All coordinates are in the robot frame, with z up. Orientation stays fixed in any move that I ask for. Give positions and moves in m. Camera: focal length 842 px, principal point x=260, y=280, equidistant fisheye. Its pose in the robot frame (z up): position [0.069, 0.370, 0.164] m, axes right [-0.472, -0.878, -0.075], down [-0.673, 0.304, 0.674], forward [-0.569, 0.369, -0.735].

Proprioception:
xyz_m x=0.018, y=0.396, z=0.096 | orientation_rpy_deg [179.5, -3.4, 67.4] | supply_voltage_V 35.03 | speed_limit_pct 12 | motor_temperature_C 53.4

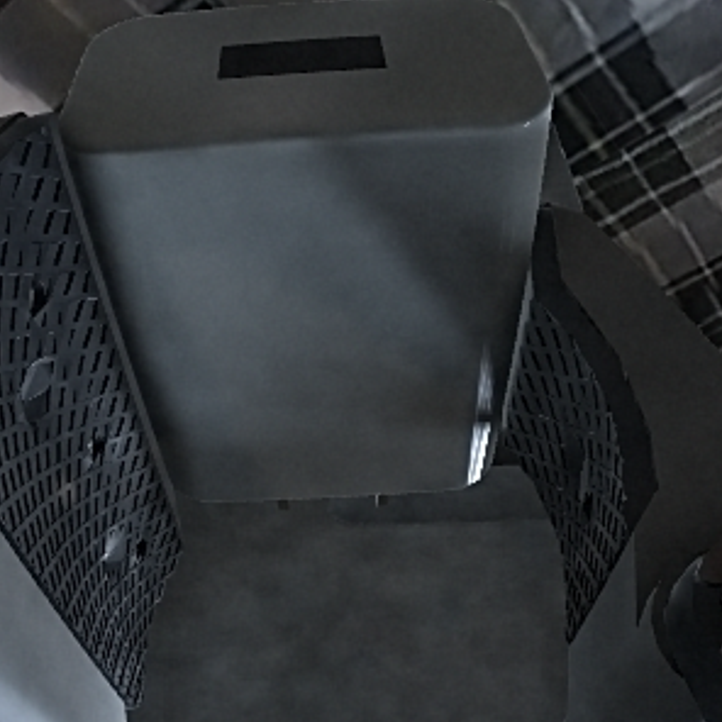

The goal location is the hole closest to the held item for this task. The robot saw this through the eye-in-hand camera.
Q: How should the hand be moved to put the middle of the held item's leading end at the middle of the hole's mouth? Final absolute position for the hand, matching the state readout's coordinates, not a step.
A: x=0.004, y=0.383, z=0.085
